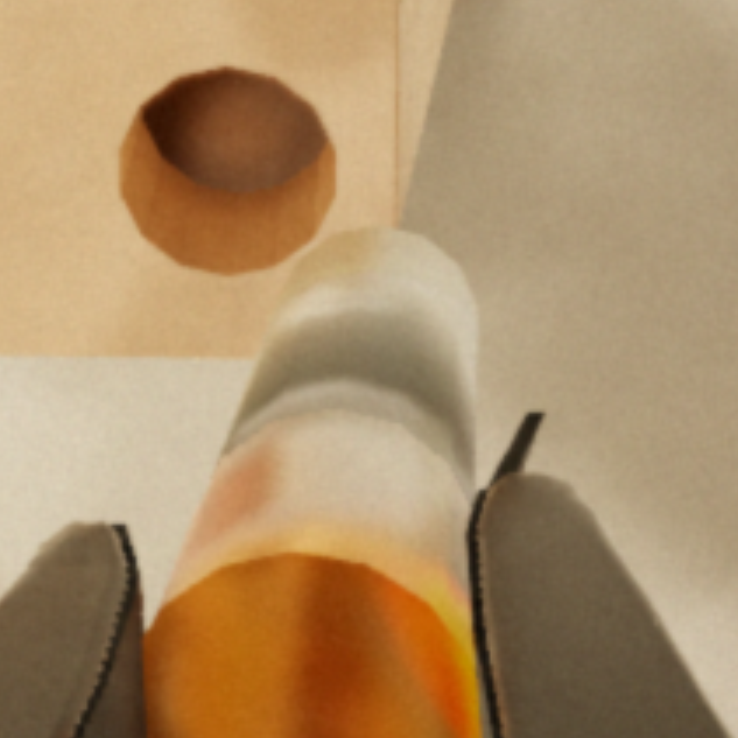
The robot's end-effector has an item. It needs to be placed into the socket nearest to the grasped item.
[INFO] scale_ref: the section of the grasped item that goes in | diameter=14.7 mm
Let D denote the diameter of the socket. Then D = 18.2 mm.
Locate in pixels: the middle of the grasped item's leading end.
[377, 322]
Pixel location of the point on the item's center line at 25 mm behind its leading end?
[360, 409]
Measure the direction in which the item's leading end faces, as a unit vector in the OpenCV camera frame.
[0.12, -0.17, 0.98]
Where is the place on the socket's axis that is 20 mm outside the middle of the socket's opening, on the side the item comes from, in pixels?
[214, 253]
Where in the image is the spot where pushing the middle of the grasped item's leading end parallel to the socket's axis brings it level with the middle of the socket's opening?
[375, 196]
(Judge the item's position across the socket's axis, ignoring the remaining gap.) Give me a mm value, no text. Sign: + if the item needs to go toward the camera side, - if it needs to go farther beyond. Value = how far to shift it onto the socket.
1.1
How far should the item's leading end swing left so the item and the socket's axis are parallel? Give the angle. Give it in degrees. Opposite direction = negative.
3
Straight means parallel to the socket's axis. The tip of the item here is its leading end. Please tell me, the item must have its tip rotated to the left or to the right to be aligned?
To the left.
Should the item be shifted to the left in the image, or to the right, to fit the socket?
It should be shifted to the left.
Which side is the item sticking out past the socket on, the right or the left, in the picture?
right
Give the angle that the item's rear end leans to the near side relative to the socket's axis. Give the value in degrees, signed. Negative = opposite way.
8
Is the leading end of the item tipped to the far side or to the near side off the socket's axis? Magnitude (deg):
8 degrees to the far side
